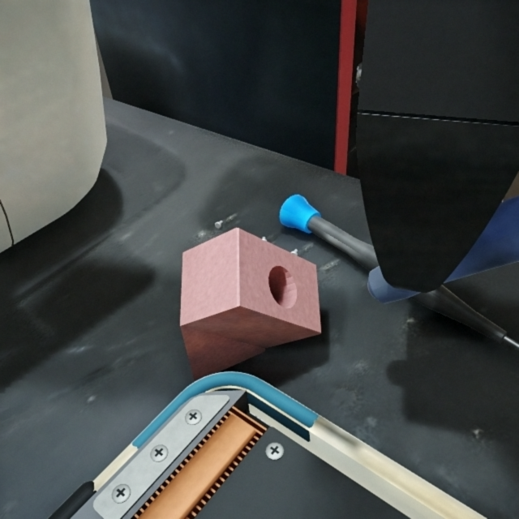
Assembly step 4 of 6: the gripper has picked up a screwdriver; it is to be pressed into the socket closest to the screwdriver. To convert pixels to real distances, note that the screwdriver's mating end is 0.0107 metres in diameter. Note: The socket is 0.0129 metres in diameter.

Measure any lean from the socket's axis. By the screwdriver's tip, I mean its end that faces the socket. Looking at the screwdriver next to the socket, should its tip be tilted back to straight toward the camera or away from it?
Its tip should be tilted back away from the camera.

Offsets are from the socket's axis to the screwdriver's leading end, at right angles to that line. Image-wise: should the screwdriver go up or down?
Up

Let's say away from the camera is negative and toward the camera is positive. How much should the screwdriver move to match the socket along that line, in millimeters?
+1.7 mm

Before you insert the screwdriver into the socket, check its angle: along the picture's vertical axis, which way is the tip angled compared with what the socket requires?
Down

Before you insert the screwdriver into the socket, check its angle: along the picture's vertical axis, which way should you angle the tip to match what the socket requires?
Up

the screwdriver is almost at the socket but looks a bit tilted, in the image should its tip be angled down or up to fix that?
its tip should be angled up.
